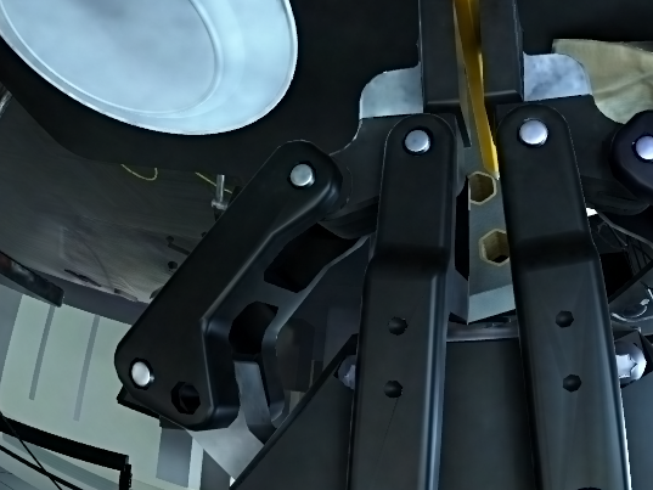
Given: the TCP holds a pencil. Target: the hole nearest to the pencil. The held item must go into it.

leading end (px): (496, 179)
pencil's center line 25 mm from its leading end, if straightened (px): (489, 144)

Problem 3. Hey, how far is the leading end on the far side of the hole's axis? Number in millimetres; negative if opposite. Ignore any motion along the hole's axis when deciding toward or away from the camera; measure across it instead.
-2.9

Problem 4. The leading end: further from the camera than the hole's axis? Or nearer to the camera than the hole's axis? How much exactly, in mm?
2.9 mm nearer
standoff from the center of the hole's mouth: 8.9 mm

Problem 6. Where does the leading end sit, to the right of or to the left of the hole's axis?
right

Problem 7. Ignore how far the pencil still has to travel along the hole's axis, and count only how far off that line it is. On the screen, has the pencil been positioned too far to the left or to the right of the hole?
It has been positioned too far to the right.

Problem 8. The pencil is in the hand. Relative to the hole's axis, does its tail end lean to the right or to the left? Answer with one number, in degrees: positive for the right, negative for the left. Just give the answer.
1

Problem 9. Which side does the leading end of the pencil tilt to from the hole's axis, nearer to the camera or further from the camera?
further
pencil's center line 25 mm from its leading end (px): (491, 147)
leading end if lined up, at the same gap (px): (475, 177)
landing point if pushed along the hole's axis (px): (498, 189)
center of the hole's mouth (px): (478, 187)
